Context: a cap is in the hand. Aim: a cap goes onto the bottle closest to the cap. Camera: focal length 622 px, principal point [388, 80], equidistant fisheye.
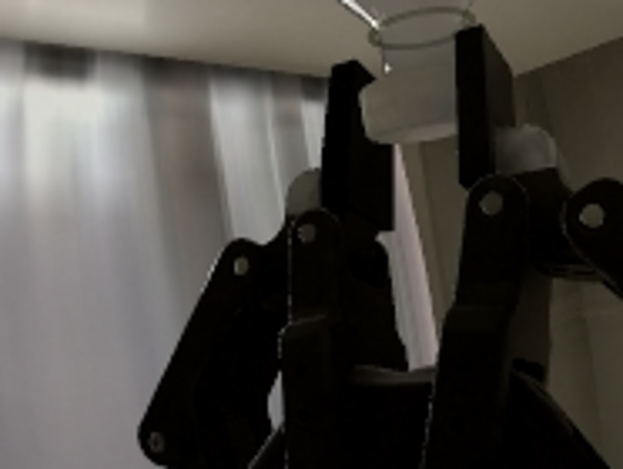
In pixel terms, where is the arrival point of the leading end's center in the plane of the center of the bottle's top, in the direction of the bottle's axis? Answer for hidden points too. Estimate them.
[414, 66]

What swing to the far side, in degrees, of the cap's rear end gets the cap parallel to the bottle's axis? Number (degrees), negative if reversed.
-1

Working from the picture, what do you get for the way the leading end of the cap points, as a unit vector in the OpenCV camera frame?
[-0.15, -0.96, 0.25]

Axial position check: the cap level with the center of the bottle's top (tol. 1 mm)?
No

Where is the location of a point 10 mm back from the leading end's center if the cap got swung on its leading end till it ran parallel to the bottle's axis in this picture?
[424, 125]

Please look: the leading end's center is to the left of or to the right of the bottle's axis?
Left

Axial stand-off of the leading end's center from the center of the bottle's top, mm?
4.6 mm

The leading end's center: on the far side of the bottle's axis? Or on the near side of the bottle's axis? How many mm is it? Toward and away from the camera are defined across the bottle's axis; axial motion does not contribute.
Can't tell exactly from this view: probably between 10.0 mm to the near side and 3.0 mm to the far side. A closer look or another angle would help.

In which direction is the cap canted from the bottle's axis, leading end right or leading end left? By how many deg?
0°

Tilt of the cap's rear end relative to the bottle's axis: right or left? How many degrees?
0°

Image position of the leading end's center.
[417, 85]

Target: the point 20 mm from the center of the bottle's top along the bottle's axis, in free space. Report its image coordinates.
[443, 148]

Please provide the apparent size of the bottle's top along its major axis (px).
90 px

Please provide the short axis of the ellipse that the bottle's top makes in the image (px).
25 px

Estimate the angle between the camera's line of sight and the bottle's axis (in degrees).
74°

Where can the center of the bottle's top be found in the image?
[429, 69]

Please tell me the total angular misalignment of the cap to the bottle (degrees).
1°
